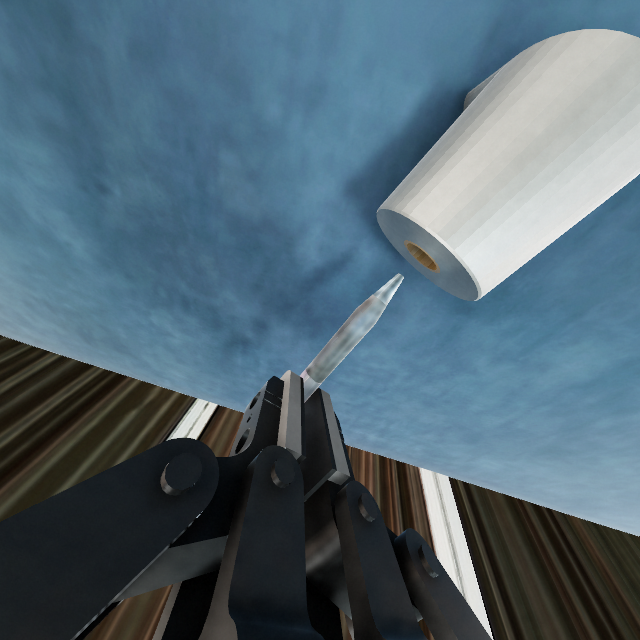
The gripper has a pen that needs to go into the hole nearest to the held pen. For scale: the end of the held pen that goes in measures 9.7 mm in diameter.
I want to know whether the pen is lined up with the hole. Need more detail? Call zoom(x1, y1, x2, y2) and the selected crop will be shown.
zoom(290, 200, 440, 350)
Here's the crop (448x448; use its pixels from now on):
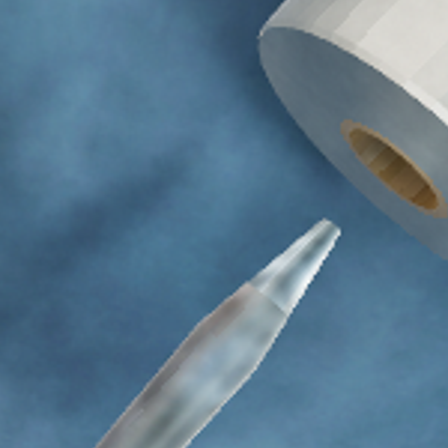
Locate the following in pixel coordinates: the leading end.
(331, 225)
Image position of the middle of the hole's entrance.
(392, 169)
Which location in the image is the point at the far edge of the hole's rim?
(382, 179)
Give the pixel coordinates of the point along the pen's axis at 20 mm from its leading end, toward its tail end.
(229, 343)
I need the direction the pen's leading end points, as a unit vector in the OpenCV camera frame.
[0.63, -0.76, -0.17]
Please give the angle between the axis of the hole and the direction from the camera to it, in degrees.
76.9
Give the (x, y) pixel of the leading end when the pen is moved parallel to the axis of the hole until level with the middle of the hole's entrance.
(388, 172)
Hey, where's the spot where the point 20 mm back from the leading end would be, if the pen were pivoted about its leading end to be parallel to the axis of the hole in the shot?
(219, 332)
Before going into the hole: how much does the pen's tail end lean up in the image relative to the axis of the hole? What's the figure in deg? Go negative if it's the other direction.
-5.7
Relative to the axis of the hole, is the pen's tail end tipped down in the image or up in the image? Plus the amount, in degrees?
5.7° down
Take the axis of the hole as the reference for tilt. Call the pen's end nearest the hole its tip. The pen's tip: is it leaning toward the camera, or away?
away
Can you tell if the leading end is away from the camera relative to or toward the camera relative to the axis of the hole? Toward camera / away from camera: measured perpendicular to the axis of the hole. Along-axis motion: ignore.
Away
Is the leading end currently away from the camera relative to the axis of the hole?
Yes
